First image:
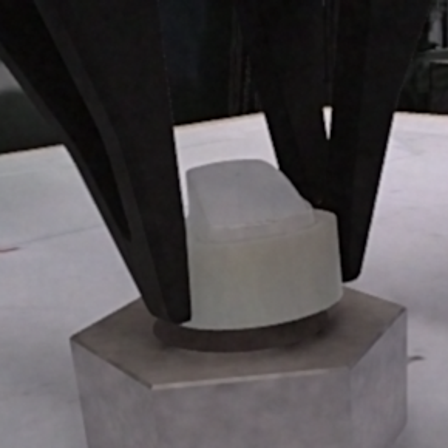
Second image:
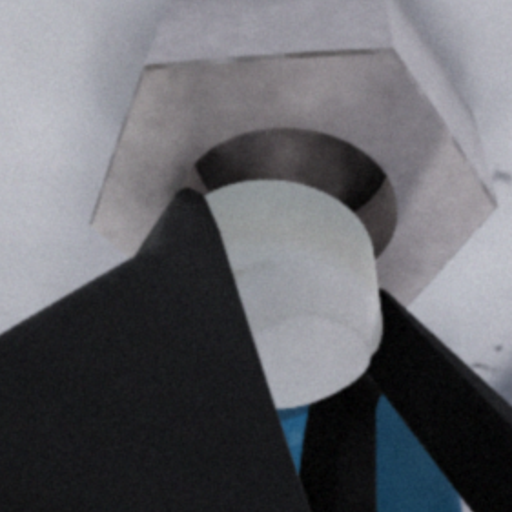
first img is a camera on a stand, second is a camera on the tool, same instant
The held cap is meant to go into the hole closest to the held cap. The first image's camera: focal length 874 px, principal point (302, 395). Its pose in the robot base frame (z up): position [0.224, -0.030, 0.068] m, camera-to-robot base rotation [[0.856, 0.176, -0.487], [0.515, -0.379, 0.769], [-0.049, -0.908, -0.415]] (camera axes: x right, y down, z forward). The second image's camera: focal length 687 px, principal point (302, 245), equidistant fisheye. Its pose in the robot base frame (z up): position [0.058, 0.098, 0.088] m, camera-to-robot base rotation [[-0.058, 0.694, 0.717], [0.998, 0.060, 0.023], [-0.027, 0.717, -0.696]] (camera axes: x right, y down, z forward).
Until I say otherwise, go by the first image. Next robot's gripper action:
Swing the held cap's rear end 4° right and 3° toward the camera, pivoting on its leading end. Move the held cap 3 mm left and 5 mm away from the camera. Then slide it straight in.
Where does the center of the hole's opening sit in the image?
(240, 320)
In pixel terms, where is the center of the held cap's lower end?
(256, 303)
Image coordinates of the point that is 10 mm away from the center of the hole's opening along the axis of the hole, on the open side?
(236, 269)
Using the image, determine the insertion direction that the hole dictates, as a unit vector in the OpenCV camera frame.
[0.05, 0.91, 0.41]
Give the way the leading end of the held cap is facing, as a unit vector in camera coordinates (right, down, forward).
[0.12, 0.92, 0.36]
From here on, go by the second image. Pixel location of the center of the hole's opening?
(287, 217)
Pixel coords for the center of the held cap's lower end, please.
(270, 264)
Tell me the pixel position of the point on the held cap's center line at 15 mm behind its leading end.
(265, 338)
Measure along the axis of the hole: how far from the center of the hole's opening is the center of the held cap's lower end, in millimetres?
5 mm
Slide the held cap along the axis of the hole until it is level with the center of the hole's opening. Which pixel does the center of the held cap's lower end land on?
(272, 241)
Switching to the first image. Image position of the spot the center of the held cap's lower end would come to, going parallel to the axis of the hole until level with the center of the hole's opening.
(258, 327)
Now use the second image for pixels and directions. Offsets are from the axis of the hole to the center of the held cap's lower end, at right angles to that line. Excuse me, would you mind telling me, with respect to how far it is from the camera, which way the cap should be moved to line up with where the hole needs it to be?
Nearer the camera
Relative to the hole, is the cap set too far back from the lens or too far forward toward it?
Too far back from the lens, 6 mm.
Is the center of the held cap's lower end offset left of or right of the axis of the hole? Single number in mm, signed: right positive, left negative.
-2
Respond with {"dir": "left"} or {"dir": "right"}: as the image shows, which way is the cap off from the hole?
{"dir": "left"}
